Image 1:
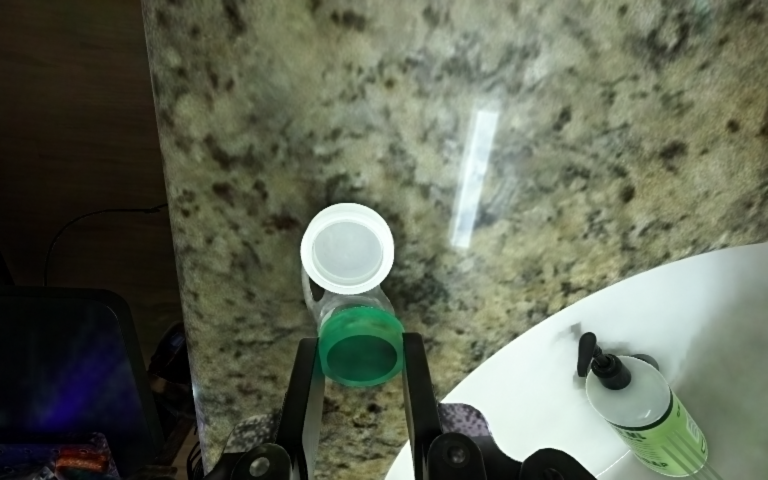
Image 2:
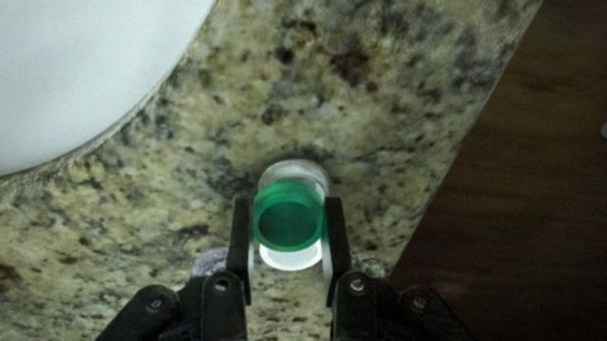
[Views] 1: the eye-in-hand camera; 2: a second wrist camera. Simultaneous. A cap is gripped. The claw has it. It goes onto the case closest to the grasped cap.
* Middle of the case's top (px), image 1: (353, 331)
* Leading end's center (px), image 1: (362, 338)
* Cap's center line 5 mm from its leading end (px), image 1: (362, 349)
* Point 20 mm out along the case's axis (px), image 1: (350, 371)
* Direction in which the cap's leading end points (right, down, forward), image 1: [-0.06, -0.52, 0.85]
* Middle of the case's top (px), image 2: (295, 198)
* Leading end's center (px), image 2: (287, 210)
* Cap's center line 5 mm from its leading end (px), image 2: (287, 218)
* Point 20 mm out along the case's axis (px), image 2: (297, 234)
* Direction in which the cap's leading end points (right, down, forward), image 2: [-0.04, -0.54, 0.84]
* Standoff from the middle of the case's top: 5.9 mm
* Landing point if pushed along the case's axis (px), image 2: (287, 200)
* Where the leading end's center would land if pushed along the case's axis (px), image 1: (362, 327)

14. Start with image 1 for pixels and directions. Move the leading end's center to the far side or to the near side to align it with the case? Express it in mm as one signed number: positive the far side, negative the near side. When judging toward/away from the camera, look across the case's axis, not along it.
1.7

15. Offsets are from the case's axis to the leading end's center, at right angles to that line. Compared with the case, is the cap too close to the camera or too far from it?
Too close

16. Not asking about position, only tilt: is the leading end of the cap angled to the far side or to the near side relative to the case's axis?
Near side

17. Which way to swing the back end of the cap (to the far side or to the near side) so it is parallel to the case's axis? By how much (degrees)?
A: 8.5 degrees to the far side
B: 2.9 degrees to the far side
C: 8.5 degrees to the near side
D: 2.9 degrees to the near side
C

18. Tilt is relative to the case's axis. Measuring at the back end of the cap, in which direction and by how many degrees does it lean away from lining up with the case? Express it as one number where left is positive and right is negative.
-2.0°

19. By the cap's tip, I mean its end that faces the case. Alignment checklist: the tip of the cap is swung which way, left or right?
left
